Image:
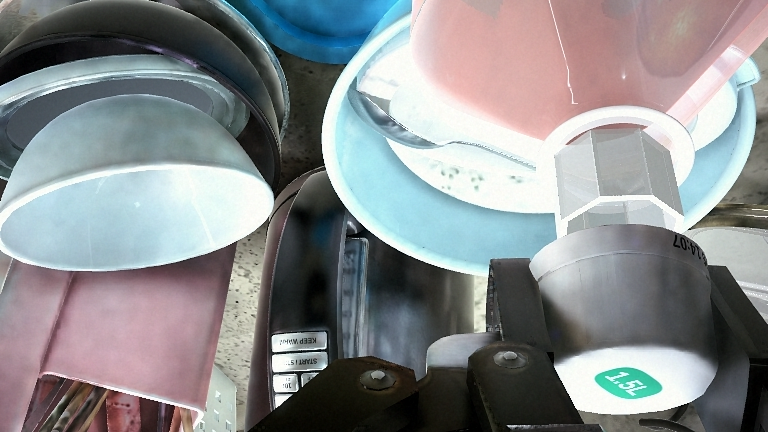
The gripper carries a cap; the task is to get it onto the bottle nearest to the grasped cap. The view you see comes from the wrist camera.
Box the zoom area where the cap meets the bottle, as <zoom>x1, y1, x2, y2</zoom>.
<zoom>378, 42, 768, 432</zoom>
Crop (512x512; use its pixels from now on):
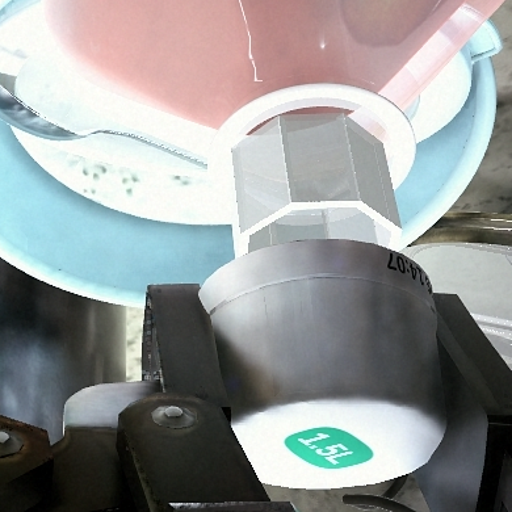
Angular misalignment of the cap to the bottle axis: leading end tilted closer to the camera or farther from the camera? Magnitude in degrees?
closer, 6°
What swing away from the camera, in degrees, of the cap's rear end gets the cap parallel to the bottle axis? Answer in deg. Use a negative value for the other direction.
-6
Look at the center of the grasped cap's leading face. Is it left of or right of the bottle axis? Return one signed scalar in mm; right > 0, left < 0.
-1.7
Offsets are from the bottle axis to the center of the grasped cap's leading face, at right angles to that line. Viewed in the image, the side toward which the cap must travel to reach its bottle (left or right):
Right
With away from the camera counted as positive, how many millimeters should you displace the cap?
11.5 mm
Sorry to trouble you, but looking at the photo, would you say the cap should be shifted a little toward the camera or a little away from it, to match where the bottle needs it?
away
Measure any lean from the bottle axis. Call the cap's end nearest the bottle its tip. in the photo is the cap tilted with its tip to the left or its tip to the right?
right
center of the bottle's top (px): (317, 252)
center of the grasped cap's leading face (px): (311, 299)
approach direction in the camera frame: [0.05, -0.77, 0.64]
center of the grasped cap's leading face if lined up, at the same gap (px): (331, 343)
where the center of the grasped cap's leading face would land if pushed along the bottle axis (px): (297, 207)
